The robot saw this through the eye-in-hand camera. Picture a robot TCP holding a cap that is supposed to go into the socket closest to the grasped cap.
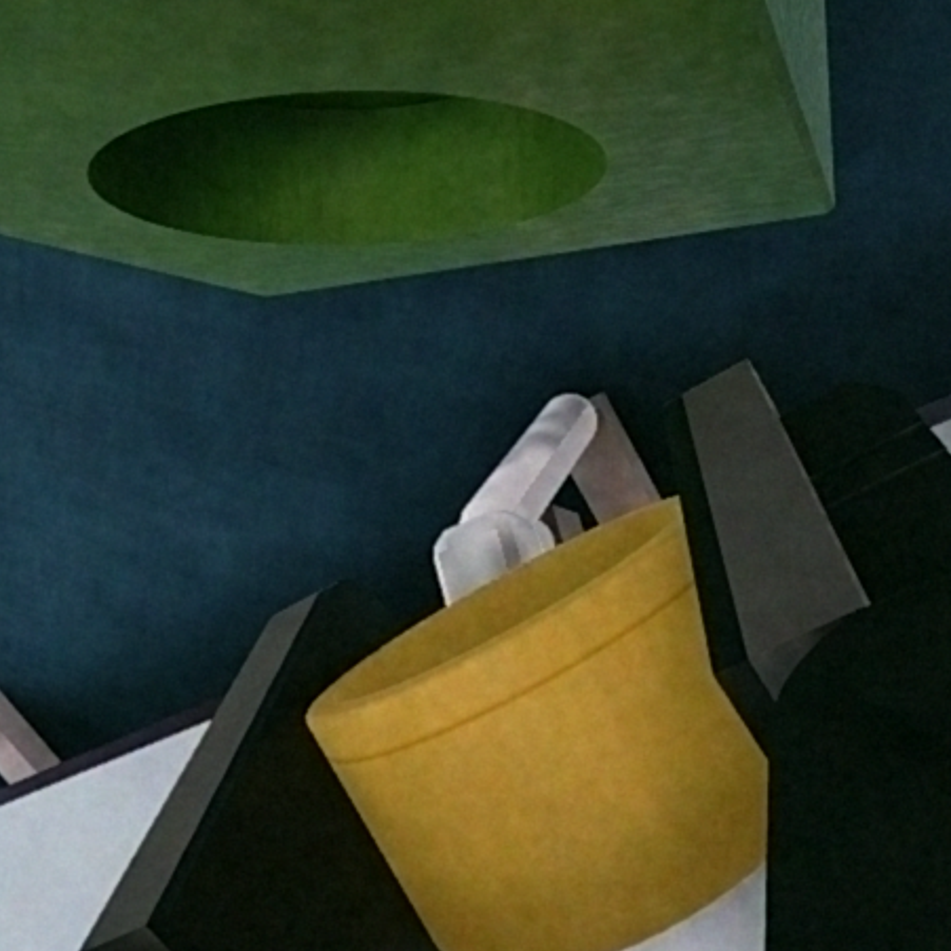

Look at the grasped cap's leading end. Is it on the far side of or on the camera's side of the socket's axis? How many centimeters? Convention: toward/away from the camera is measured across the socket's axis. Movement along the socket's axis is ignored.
0.0 cm
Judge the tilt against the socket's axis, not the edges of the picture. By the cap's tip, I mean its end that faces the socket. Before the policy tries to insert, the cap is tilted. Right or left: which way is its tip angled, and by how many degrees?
Left, 26 degrees
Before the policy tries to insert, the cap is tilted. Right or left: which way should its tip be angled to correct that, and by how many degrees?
Right, 26 degrees
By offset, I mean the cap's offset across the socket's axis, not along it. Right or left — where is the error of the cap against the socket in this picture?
Right
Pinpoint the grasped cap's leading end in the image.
(504, 598)
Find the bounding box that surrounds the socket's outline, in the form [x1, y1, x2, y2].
[87, 91, 606, 245]
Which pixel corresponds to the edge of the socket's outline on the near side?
(329, 91)
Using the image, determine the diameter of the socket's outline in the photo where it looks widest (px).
520
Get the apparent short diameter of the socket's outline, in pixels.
154
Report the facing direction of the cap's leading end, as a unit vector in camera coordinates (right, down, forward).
[-0.48, -0.88, -0.02]
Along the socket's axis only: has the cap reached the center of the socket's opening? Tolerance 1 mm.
No
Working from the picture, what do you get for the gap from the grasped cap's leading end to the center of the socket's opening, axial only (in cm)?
2.8
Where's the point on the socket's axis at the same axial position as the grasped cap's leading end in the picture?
(380, 606)
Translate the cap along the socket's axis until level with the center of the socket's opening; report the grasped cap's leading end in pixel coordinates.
(480, 182)
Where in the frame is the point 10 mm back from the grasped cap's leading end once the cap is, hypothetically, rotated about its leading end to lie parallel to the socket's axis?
(512, 744)
